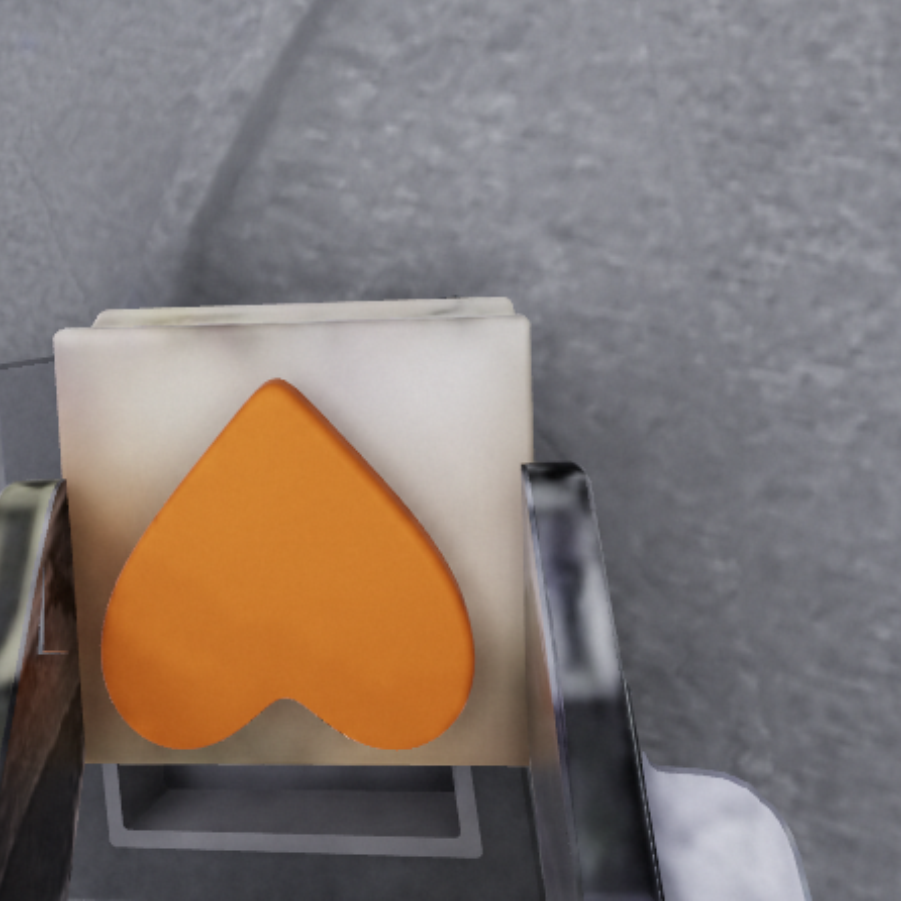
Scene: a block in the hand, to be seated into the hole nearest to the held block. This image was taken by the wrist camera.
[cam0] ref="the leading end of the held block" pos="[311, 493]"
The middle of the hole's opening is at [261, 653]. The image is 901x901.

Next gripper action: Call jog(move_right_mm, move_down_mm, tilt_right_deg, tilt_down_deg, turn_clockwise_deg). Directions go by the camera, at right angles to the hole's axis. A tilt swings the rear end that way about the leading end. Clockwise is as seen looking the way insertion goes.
jog(-14.6, 27.2, -14, -8, -7)
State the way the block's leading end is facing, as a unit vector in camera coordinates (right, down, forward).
[0.08, -0.07, 0.99]
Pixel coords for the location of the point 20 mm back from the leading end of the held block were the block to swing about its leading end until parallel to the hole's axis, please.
[248, 526]
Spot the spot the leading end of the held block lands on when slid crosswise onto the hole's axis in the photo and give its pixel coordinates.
[203, 703]
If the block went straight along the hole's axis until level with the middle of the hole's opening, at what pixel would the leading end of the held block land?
[356, 470]
